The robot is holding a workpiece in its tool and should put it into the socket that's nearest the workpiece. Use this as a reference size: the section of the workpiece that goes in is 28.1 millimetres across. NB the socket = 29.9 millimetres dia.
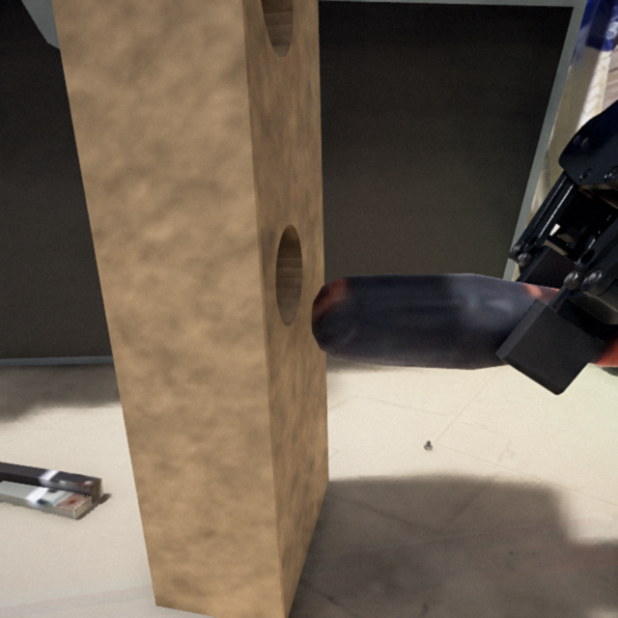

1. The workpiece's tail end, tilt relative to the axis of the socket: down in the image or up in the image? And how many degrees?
1° up
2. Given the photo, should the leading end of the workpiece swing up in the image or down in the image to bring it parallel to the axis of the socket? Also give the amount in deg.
1° up
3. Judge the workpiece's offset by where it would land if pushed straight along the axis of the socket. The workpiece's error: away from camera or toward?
Away from the camera.
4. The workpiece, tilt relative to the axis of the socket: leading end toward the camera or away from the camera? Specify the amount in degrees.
7° toward
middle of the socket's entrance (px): (290, 275)
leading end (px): (311, 317)
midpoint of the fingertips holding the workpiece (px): (515, 347)
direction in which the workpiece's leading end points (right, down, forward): [-0.99, -0.02, 0.10]
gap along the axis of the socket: 5.2 mm
